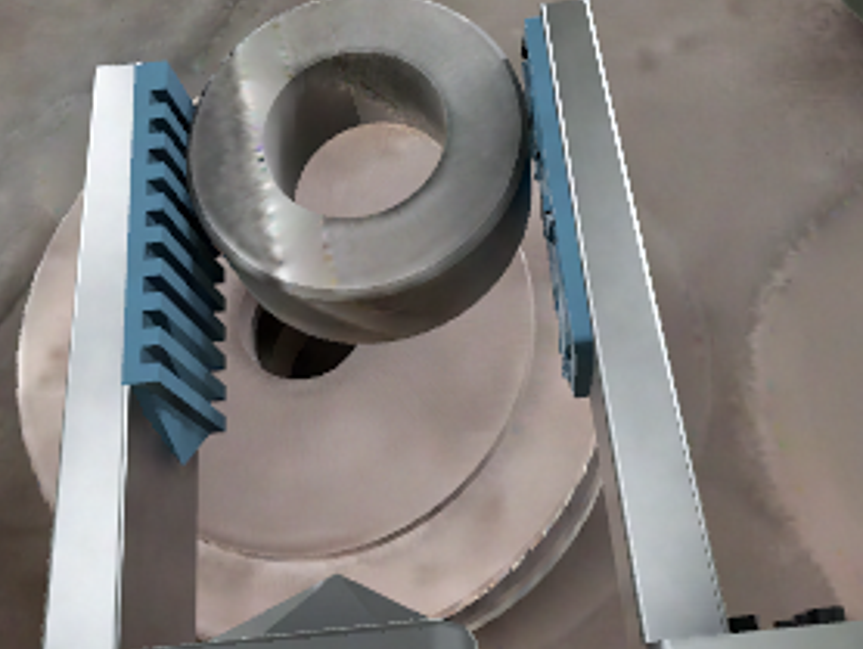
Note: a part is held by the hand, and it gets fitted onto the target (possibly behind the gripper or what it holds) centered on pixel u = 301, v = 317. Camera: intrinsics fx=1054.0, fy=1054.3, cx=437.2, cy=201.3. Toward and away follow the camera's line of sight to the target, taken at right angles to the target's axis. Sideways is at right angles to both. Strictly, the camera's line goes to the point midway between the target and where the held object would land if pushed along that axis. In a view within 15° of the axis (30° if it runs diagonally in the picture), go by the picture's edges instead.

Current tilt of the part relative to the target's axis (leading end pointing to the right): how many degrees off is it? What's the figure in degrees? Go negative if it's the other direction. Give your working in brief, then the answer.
Leading end at (376, 195)
10 mm back along its center line: (364, 161)
If it were straight, that would be at (362, 162)
The difference has a component of 1.5 px to the right
At about 7.74 px/mm, that's 1.5 / 7.74 = 0.2 mm
Its top leans asin(0.2 / 10) = 1° that way, so its leading end points to the left
=> -1
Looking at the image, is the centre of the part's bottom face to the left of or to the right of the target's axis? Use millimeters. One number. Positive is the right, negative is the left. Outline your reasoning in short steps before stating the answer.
Leading end at (376, 195), target at (301, 317)
Gap along the axis ≈ 42.0 mm
Pushed straight on, it lands at (419, 299)
Its miss has a component of 111.0 px to the right
Scale that way ≈ 5.79 px/mm
Offset = 111.0 / 5.79 = 19.2 mm
=> 19.2
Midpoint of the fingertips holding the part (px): (356, 87)
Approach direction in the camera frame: [0.13, 0.42, 0.90]
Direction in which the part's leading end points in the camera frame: [0.11, 0.43, 0.90]
